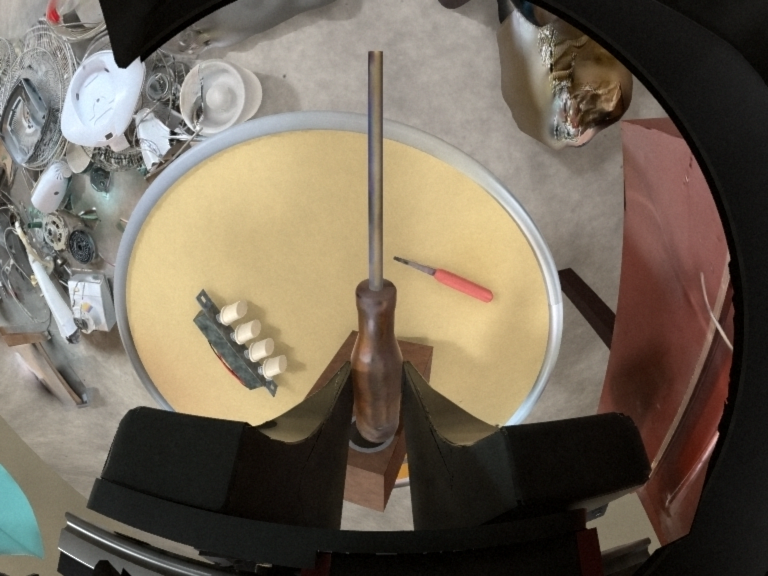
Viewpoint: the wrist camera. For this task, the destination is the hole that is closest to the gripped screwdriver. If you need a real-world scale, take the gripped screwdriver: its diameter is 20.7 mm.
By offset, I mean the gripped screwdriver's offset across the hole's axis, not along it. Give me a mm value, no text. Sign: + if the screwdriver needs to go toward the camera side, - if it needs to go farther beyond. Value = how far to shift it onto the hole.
-2.1

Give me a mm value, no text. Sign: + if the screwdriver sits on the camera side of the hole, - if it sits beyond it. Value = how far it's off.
2.1

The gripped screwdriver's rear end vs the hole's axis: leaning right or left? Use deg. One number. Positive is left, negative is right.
0

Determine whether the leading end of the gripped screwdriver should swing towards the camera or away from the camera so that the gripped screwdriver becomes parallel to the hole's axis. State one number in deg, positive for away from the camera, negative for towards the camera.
-4

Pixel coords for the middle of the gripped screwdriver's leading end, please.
[377, 429]

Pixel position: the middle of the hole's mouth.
[368, 431]

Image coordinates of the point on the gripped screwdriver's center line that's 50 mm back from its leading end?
[376, 359]

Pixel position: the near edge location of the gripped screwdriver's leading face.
[378, 444]

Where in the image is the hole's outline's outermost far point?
[368, 416]

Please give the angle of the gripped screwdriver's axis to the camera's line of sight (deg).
34°

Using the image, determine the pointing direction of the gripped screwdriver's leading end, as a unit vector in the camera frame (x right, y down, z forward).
[-0.01, 0.84, 0.54]

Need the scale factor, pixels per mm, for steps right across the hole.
1.9

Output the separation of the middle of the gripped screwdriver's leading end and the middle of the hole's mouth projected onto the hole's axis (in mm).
4.9 mm

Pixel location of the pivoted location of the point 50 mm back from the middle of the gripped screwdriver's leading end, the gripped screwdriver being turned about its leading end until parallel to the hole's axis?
[376, 354]

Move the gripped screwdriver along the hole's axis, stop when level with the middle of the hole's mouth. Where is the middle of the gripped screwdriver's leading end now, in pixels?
[377, 434]
